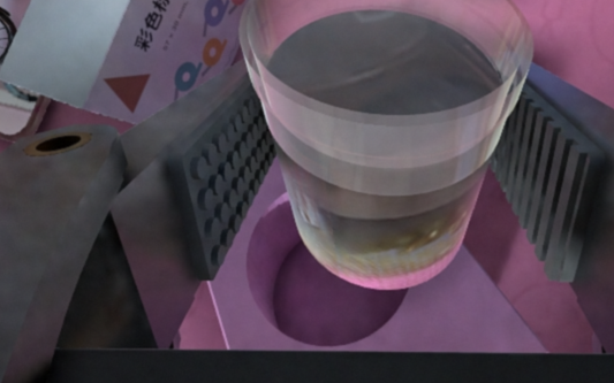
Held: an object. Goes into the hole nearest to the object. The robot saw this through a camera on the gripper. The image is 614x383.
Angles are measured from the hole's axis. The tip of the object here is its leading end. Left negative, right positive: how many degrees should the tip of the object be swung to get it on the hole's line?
3.3°
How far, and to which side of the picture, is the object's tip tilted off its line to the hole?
3.3° to the left
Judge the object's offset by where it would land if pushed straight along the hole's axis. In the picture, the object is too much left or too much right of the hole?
Too much right
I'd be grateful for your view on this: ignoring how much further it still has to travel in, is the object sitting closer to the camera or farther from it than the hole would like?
farther
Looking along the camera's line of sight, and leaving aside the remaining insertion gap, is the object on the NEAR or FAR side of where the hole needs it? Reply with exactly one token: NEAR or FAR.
FAR
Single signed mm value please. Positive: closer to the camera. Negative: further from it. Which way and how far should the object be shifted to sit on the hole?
4
